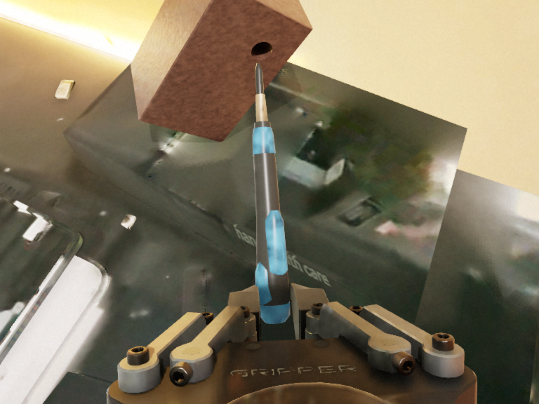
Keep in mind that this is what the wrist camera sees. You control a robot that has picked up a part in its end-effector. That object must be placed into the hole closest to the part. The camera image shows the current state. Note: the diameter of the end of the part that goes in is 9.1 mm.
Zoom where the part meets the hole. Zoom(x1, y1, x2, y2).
zoom(180, 0, 320, 140)
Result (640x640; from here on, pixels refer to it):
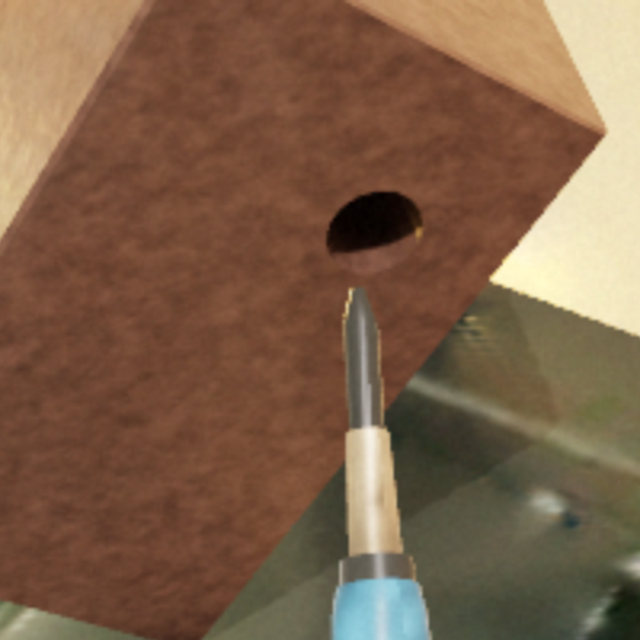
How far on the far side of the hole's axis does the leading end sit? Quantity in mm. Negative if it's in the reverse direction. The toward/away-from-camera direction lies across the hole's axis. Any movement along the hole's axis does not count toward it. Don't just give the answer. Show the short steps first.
Leading end at (357, 289), hole at (374, 233)
Gap along the axis ≈ 16.2 mm
Pushed straight in, it lands at (323, 196)
Its miss has a component of 53.7 px towards the camera
Scale that way ≈ 6.94 px/mm
Offset = 53.7 / 6.94 = 7.7 mm
Answer: -7.7
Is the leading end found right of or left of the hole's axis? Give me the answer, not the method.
Left
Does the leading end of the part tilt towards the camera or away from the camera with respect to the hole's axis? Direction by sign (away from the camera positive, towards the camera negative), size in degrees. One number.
-27
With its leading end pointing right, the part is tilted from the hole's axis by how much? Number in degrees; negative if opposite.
16
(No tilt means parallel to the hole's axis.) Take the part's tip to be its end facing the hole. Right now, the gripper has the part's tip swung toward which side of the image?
Right
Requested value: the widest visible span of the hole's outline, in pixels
102
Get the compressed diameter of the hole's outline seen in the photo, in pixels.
79
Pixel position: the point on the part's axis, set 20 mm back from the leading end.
(369, 469)
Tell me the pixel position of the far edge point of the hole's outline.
(388, 269)
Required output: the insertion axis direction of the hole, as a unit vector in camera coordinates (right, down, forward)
[-0.25, -0.82, 0.52]
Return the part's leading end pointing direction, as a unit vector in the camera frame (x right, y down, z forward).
[-0.07, -1.00, 0.05]
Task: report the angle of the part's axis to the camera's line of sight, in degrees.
71
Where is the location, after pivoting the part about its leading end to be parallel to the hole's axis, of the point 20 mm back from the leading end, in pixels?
(404, 415)
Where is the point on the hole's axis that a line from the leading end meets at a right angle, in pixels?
(410, 325)
